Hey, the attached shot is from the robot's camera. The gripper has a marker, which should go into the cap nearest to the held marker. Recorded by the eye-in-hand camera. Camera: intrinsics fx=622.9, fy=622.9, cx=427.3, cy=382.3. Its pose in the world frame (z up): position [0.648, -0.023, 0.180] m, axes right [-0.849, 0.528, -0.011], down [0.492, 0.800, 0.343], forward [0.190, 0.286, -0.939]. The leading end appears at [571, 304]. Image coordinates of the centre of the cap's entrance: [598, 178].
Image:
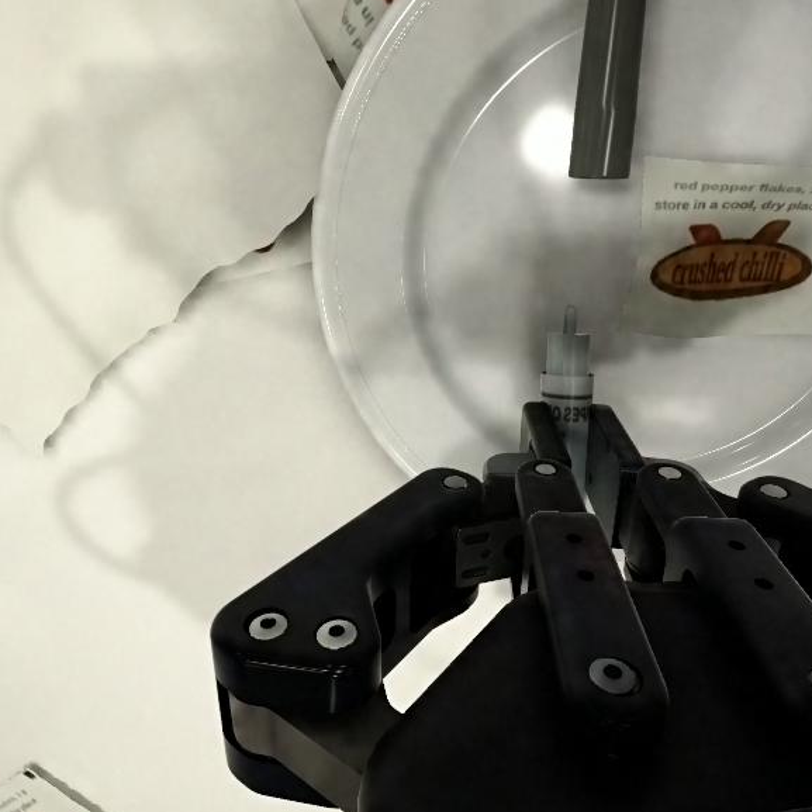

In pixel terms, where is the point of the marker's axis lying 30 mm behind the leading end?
[565, 415]
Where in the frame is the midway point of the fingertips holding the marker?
[562, 435]
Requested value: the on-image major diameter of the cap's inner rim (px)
49 px
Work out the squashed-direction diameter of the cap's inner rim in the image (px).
2 px
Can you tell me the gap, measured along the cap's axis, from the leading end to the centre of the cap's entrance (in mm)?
32 mm
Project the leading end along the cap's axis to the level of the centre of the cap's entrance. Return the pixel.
[583, 178]
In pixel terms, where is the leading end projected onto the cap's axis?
[585, 303]
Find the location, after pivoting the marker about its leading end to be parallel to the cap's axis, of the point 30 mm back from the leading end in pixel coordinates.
[561, 408]
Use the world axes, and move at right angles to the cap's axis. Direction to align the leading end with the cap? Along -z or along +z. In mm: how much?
-z, 1 mm
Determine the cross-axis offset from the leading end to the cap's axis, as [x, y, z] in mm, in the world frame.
[-3.4, 2.2, -1.0]
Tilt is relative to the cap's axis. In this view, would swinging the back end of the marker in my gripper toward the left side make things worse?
No
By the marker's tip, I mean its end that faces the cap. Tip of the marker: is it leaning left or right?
Left.
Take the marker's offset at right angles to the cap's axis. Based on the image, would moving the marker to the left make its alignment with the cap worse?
Yes
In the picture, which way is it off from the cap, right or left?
left
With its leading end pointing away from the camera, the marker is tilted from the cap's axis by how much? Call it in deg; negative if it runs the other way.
13
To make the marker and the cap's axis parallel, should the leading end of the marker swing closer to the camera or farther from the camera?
closer
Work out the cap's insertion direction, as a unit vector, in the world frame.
[-0.54, -0.84, 0.01]
